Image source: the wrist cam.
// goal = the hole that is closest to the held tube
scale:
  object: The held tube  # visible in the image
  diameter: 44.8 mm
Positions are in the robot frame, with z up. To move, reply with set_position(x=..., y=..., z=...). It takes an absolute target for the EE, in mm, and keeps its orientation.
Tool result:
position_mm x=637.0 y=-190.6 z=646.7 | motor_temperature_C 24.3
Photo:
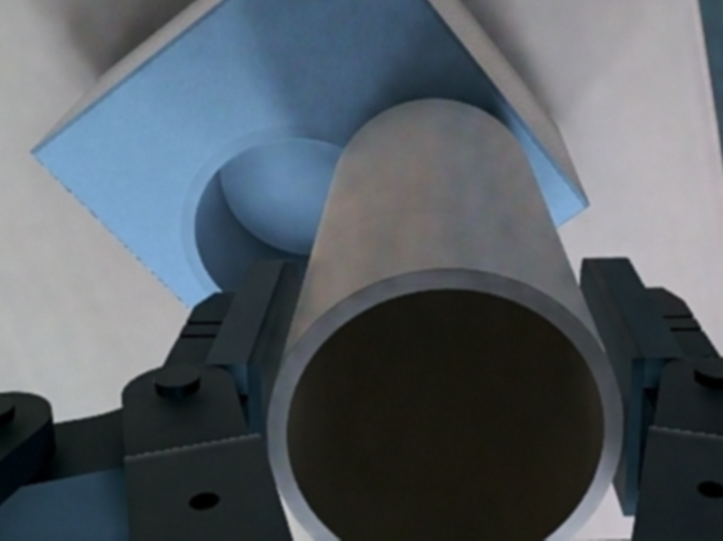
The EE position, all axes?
x=637.0 y=-190.6 z=646.7
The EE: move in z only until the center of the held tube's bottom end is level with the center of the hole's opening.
set_position(x=637.0, y=-190.6, z=641.7)
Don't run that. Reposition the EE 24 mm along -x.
set_position(x=613.0, y=-190.6, z=646.7)
